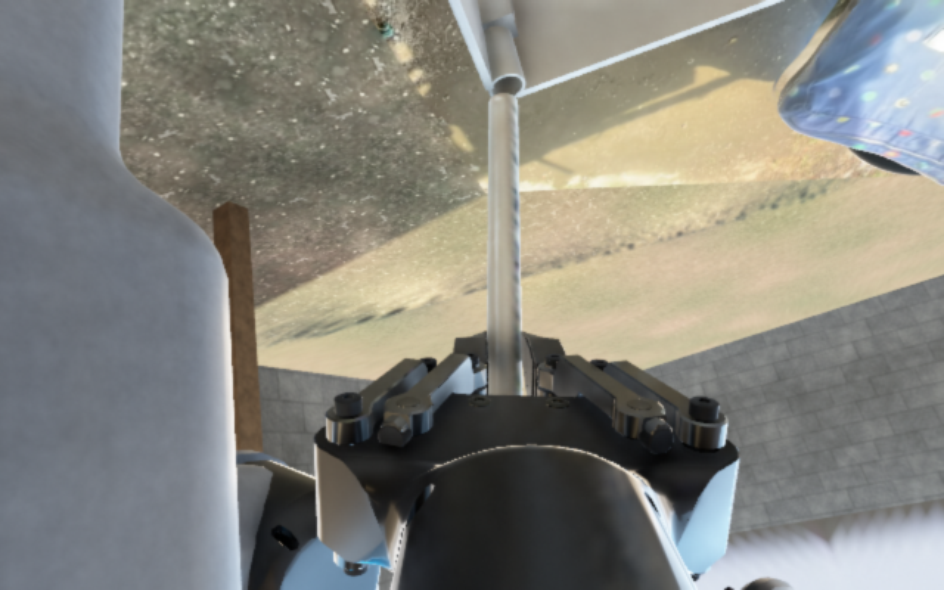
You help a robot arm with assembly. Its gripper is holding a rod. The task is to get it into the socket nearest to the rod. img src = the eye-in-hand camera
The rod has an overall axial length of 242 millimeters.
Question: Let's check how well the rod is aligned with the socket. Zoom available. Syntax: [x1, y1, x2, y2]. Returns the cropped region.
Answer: [460, 60, 610, 210]
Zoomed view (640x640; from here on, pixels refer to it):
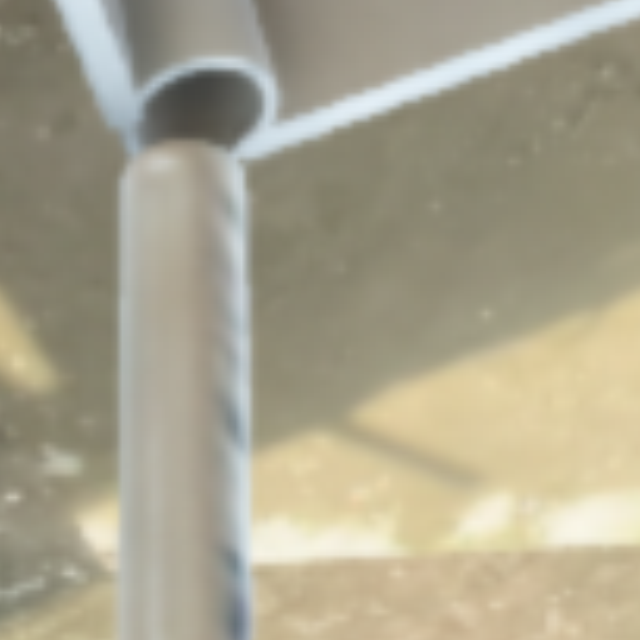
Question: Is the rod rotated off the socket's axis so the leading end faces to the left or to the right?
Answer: right
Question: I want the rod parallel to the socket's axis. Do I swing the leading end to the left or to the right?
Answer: left
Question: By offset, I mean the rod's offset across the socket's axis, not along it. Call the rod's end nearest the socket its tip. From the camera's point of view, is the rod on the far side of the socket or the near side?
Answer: The far side
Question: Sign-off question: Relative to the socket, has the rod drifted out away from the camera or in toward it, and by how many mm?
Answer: Out away from the camera, 5.2 mm
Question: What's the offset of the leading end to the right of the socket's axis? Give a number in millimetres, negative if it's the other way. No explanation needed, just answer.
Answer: -3.7
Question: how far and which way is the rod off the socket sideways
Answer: 3.7 mm left
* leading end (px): [182, 181]
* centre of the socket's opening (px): [199, 117]
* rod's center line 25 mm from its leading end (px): [183, 365]
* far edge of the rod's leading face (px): [193, 222]
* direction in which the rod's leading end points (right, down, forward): [0.02, -0.93, 0.36]
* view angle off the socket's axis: 50°
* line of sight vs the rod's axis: 50°
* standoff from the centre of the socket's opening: 3.4 mm
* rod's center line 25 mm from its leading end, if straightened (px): [231, 361]
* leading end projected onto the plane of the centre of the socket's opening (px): [176, 157]
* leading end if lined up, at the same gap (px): [206, 141]
